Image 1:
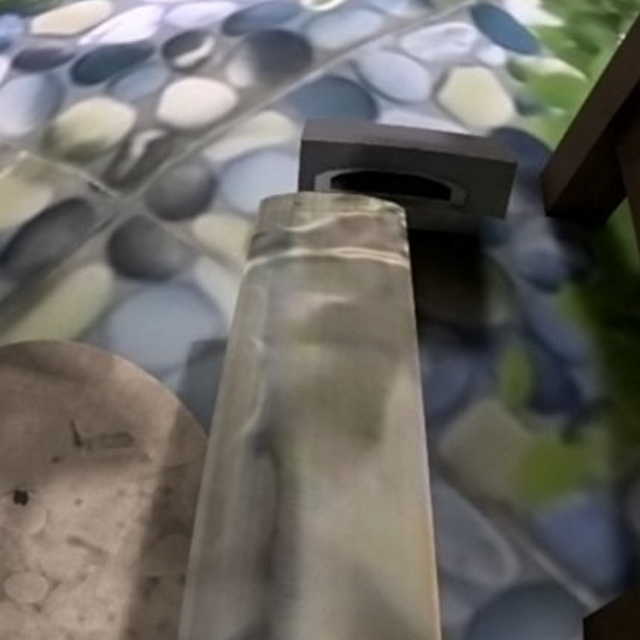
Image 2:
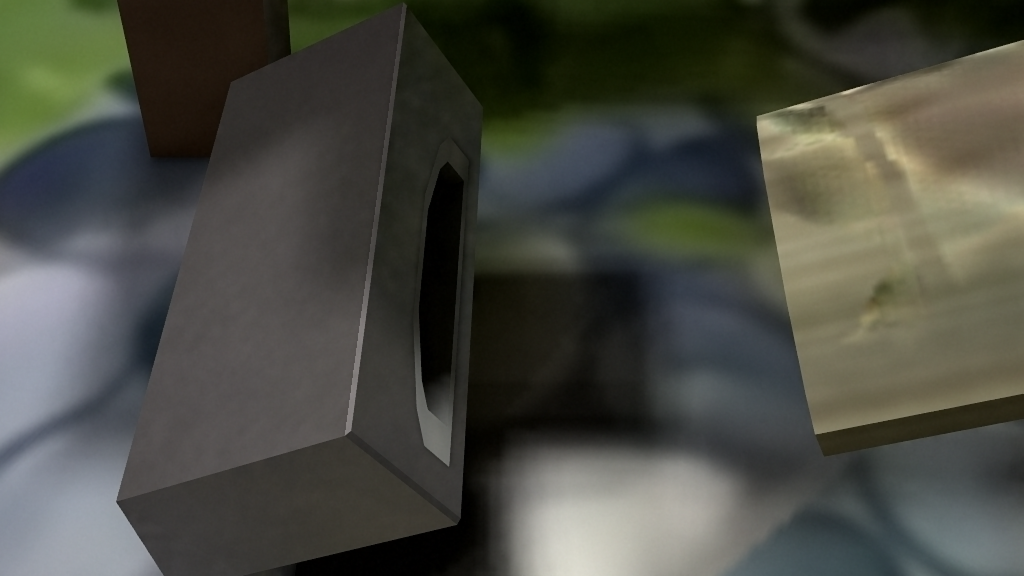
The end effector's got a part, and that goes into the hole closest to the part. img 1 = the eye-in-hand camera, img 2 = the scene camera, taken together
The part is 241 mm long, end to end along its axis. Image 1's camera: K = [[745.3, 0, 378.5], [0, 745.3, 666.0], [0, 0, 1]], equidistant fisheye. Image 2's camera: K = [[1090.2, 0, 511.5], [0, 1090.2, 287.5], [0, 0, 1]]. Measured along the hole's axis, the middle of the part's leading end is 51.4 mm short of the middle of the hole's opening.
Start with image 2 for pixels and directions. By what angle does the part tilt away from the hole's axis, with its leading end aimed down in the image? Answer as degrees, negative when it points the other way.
-4

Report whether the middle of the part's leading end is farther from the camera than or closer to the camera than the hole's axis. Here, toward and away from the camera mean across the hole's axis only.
Closer

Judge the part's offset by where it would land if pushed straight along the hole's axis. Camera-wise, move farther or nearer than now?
Farther

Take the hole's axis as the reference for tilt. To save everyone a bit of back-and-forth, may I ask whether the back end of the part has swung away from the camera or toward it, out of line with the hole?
Away

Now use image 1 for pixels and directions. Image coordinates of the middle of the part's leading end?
(332, 204)

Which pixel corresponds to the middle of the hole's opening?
(391, 183)

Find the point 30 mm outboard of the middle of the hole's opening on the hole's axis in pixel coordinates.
(395, 208)

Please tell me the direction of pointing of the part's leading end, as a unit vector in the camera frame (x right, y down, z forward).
[-0.02, -0.87, 0.49]

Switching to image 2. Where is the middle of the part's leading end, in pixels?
(783, 258)

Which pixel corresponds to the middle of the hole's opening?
(440, 275)

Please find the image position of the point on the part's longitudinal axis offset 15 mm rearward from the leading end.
(921, 224)

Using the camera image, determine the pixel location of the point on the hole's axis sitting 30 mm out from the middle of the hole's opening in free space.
(625, 211)

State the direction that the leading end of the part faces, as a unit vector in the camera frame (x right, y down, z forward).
[-0.92, 0.24, 0.32]

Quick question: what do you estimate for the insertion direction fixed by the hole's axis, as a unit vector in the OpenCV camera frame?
[-0.88, 0.29, 0.39]

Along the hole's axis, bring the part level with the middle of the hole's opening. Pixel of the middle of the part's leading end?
(401, 375)

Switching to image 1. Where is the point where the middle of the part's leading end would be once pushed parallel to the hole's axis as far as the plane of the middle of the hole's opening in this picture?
(335, 162)

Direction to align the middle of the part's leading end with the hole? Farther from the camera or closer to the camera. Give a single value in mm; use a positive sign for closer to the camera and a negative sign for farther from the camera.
-9.8
